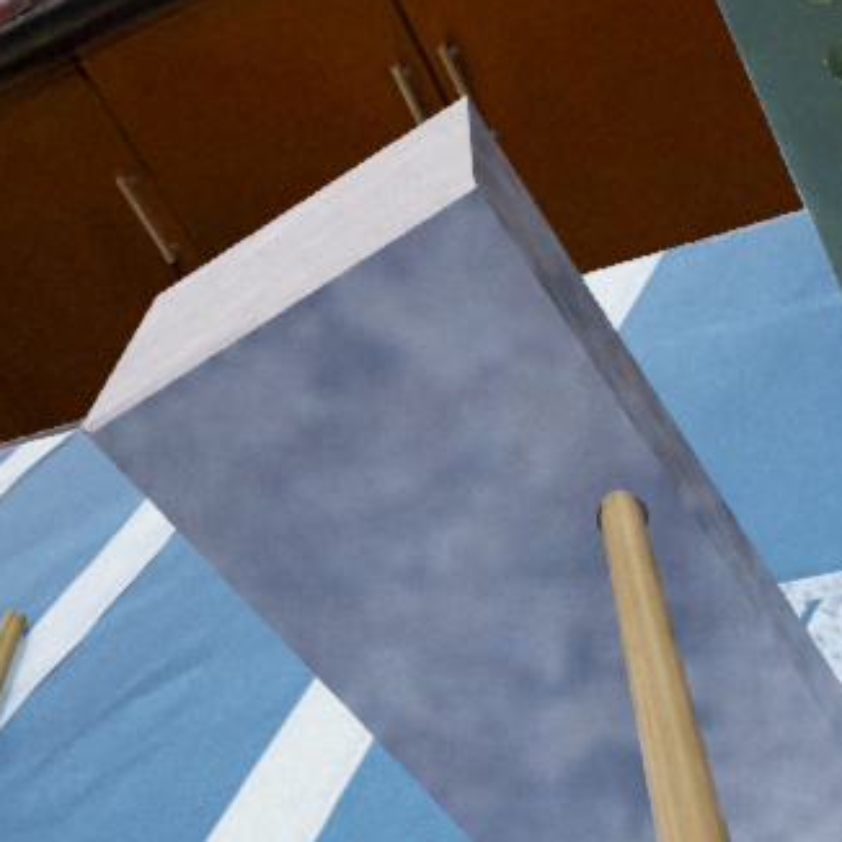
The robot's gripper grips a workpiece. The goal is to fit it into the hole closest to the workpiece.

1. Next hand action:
Swing the workpiece's tail end 3.2° towards the camera, pivoting on its leading end. Shift the workpiece 3 mm away from the camera. Then guide it straight in.
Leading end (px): (618, 501)
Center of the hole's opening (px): (622, 518)
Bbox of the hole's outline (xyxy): [596, 494, 649, 541]
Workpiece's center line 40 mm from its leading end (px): (681, 785)
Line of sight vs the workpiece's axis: 29.8°

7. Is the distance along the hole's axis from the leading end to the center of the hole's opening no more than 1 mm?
No
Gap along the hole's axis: 3 mm
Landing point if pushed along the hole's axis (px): (614, 488)
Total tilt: 3.3°
